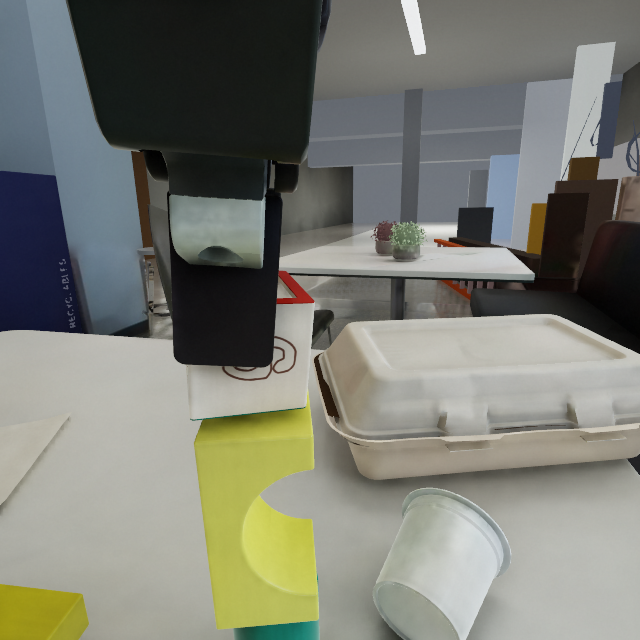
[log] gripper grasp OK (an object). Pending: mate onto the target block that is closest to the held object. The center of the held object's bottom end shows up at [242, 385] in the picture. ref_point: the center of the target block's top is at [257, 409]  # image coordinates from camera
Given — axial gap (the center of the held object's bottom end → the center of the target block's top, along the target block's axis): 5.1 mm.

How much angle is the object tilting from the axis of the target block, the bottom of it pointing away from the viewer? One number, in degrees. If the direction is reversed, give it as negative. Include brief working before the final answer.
Bottom at [242, 385]
10 mm back along its center line: [242, 353]
If it were straight, that would be at [239, 352]
The difference has a component of 1.3 px toward the viewer
At about 1.22 px/mm, that's 1.3 / 1.22 = 1.1 mm
Its top leans asin(1.1 / 10) = 6° that way, so its bottom points away from the viewer
Answer: 6

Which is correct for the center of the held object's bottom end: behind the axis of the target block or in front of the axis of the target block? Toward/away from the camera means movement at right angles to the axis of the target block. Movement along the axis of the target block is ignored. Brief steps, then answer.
Bottom at [242, 385], target block at [257, 409]
Gap along the axis ≈ 5.1 mm
Pushed straight on, it lands at [243, 401]
Its miss has a component of 9.3 px away from the viewer
Scale that way ≈ 1.62 px/mm
Offset = 9.3 / 1.62 = 5.7 mm
Answer: behind

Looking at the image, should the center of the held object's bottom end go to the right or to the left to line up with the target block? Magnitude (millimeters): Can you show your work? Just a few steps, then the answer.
Bottom at [242, 385], target block at [257, 409]
Gap along the axis ≈ 5.1 mm
Pushed straight on, it lands at [243, 401]
Its miss has a component of 13.7 px to the left
Scale that way ≈ 3.59 px/mm
Offset = 13.7 / 3.59 = 3.8 mm
Answer: right, 3.8 mm

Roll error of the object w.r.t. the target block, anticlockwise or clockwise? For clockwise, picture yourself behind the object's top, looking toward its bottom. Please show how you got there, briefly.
Across its bottom, its midline runs from [187, 390] to [292, 381]
Matched to the target block, that would run from [188, 383] to [294, 387]
So it's rolled about 14° anticlockwise
Answer: anticlockwise

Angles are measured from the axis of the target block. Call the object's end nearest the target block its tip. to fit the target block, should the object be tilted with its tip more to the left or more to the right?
right

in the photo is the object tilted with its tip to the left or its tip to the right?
left

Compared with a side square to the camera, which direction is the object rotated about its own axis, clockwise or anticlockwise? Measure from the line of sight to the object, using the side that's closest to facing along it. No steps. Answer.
anticlockwise
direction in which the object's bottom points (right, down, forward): [-0.08, 0.93, 0.35]
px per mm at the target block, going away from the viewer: 1.7
